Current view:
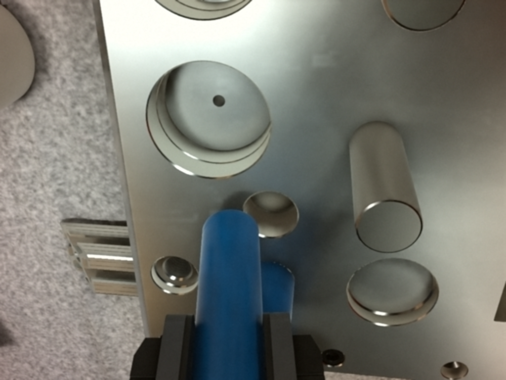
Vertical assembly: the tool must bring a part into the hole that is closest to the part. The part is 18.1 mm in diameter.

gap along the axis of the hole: 10 mm

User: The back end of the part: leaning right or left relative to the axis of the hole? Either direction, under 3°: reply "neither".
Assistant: right

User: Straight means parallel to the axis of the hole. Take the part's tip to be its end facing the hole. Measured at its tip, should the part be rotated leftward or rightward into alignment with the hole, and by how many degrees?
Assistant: Rightward, 10°
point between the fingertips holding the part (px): (229, 356)
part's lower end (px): (230, 229)
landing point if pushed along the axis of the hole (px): (235, 211)
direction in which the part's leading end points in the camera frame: [-0.02, -0.62, 0.79]
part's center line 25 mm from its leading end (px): (229, 288)

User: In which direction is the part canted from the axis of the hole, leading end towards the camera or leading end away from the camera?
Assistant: towards
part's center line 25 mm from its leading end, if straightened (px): (216, 280)
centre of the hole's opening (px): (270, 214)

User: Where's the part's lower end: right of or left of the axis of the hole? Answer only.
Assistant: left

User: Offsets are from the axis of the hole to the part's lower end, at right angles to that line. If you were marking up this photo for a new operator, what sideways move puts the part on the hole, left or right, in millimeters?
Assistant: Right, 11 mm
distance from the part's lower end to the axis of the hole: 12 mm
